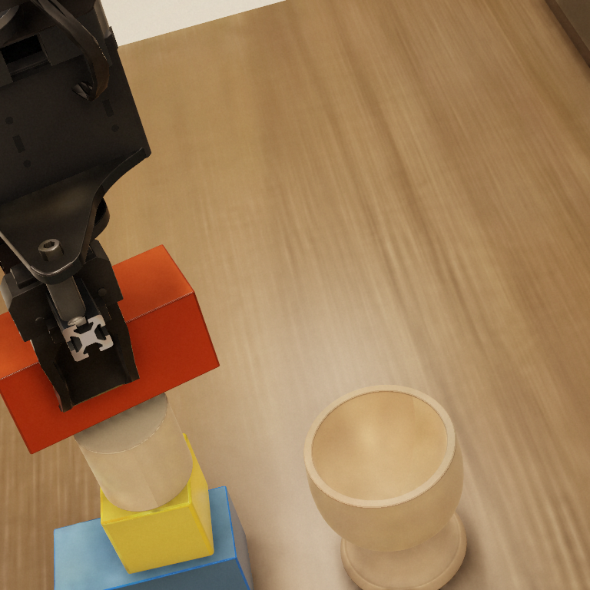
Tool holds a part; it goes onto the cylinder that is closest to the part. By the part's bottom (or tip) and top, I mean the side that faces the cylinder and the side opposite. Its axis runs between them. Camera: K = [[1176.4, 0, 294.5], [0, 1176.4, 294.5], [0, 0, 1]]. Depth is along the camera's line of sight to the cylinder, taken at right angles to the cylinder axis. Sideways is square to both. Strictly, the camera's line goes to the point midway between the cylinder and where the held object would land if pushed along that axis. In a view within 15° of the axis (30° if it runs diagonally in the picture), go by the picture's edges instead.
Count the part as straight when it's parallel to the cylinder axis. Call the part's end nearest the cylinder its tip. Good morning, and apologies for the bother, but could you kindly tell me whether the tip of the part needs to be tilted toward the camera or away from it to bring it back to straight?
Away
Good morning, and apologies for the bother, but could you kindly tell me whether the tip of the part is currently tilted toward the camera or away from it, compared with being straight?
Toward
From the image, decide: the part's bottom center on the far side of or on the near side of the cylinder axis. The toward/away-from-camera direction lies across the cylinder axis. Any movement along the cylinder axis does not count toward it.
Far side
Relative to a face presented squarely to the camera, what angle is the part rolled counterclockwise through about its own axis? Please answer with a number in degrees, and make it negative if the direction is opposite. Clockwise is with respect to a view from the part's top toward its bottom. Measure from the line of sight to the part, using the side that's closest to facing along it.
2
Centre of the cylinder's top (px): [119, 413]
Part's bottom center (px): [113, 382]
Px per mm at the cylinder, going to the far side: 2.4
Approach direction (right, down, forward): [0.20, 0.70, 0.69]
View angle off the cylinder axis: 44 degrees
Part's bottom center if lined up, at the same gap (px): [115, 405]
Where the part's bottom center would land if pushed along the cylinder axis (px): [116, 389]
